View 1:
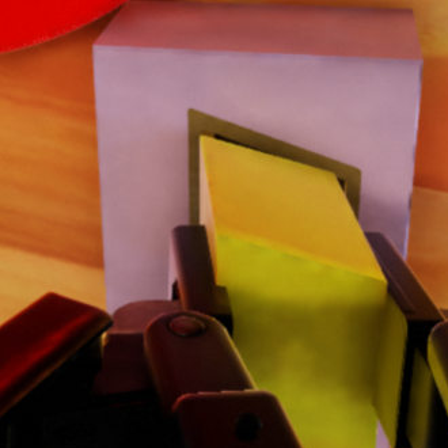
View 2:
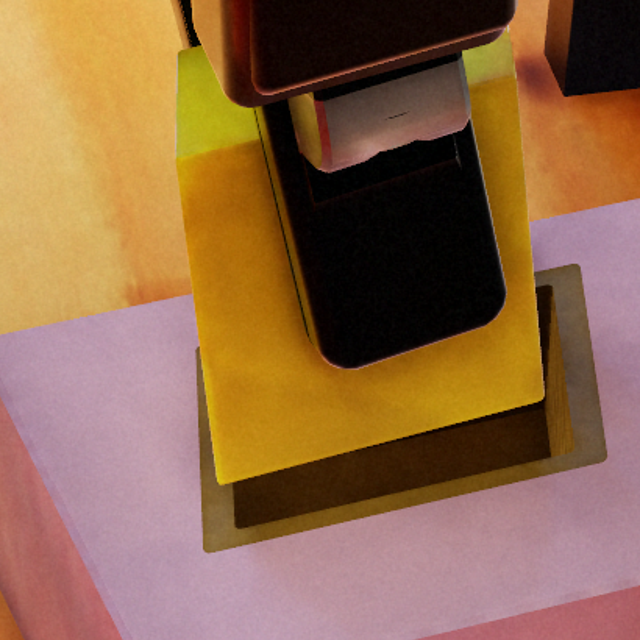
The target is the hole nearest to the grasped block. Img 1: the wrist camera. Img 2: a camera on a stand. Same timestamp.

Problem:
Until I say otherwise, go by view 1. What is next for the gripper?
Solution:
Swing the grasped block's tail end 12.4° left and 3.9° away from the camera, pivoting on its leading end. Shift the grasped block 1.2 mm right and 2.8 mm away from the camera. Then push it straight in.
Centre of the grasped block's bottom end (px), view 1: (265, 238)
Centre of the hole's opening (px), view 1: (271, 240)
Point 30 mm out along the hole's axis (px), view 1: (257, 329)
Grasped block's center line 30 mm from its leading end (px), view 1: (289, 325)
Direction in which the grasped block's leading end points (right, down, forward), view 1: [0.04, -0.31, 0.95]
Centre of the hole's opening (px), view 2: (399, 402)
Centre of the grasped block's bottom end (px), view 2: (378, 384)
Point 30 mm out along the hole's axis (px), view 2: (406, 188)
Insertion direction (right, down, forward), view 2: [-0.03, 0.75, 0.66]
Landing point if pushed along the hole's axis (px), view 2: (378, 412)
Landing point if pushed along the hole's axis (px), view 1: (267, 227)
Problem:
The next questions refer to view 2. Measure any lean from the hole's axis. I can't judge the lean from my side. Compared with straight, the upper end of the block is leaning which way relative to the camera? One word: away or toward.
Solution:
away
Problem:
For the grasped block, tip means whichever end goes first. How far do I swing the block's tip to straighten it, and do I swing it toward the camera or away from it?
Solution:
11.0°, away from the camera
